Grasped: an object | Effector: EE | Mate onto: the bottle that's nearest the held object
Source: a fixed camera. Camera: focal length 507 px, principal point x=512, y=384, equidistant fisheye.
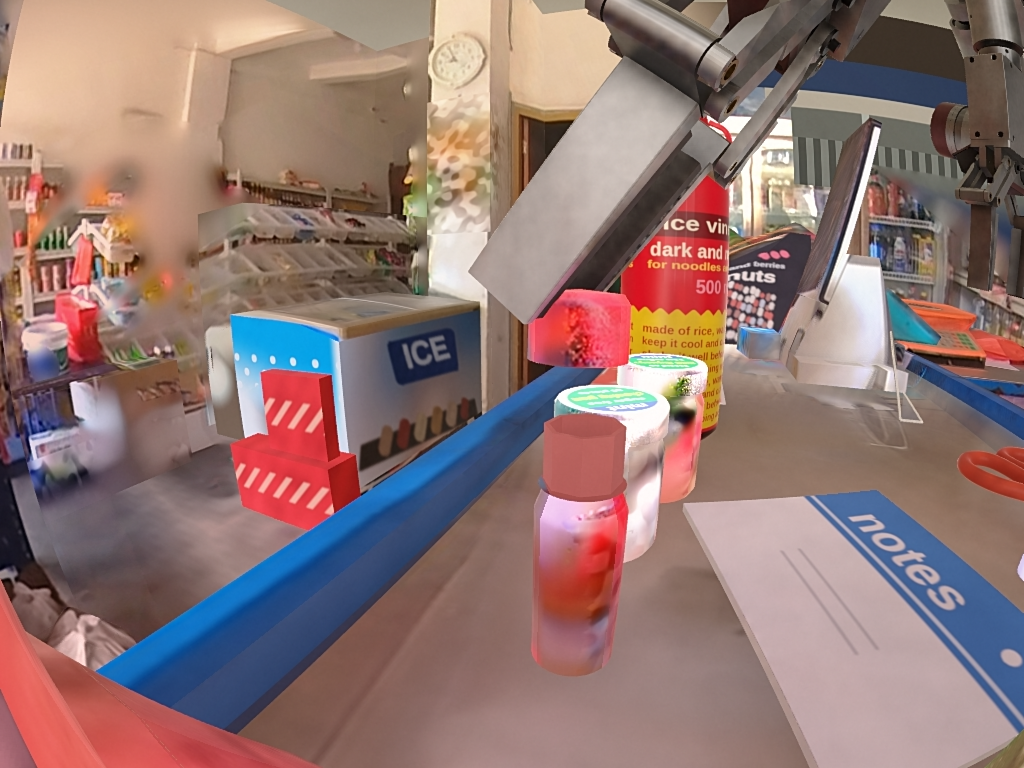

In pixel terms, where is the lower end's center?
x=577, y=360

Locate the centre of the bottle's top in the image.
x=585, y=425

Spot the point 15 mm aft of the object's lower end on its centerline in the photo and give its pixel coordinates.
x=579, y=308

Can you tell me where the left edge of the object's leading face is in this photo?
x=527, y=358

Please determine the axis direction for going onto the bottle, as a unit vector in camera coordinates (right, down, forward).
[0.01, 0.97, 0.24]

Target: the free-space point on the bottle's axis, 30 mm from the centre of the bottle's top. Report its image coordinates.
x=588, y=320

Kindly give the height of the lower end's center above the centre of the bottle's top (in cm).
1.8

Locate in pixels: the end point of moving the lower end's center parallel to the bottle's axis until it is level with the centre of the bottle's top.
x=576, y=420

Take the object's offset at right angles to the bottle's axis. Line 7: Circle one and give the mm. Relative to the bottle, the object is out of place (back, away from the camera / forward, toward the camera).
Back, away from the camera, 4 mm

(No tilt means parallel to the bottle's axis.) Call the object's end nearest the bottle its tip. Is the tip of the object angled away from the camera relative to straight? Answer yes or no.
no

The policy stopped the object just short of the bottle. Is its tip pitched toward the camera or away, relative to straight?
Its tip is pitched toward the camera.

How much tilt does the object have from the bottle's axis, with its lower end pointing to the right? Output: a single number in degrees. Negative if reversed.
-1

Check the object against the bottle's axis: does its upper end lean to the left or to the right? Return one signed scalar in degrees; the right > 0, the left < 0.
1

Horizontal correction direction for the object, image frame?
right

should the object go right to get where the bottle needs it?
yes
